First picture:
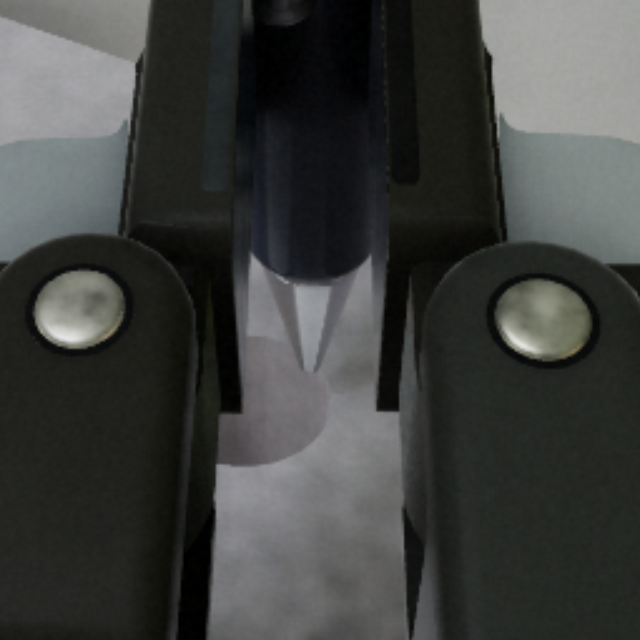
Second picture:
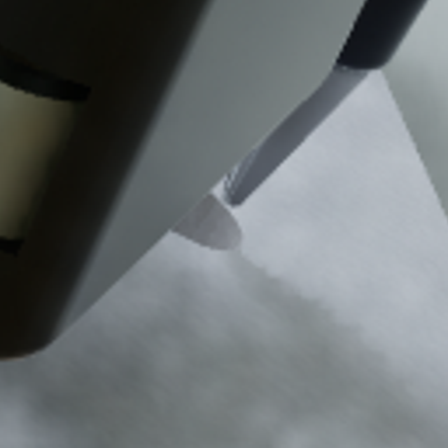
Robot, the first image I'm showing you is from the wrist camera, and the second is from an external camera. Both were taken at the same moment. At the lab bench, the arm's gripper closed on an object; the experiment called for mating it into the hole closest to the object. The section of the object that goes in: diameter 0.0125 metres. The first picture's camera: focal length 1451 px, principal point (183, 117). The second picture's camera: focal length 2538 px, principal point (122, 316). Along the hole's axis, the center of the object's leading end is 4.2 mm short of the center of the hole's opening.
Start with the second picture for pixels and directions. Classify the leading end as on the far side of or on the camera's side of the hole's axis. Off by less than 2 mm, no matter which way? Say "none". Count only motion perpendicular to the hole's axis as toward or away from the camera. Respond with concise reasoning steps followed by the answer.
The second picture: leading end at (229, 202), hole at (167, 192)
The first picture: leading end at (309, 367), hole at (243, 397)
Let g be the gap along the axis, d the offset away from the second picture's camera, and s the offset to the right in the second picture
s ≈ 5.5 mm
In the second picture it looks 2.7 mm out along the axis: 0.95 g + 0.32 d = 2.7
In the first picture it looks 6.8 mm across the axis (right is positive): -0.59 d + 0.81 s = 6.8
Solving: g = 4.2 mm, d = -4.0 mm
So: Camera's side
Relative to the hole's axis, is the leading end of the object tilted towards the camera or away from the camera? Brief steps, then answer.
If it were straight, the object would be seen about 72° from end-on
It's seen about 67° from end-on
Its tail end leans 72 - 67 = 5° towards the camera, so its leading end points away from the camera
So: Away
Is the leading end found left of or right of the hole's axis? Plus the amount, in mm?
Right, 5.5 mm
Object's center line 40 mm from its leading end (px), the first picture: (312, 73)
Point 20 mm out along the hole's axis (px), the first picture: (239, 252)
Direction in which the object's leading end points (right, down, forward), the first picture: [0.06, 0.73, 0.69]
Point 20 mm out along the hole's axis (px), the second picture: (281, 33)
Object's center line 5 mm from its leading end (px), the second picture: (253, 162)
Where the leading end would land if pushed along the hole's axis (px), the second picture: (205, 235)
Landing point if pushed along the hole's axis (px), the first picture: (309, 395)
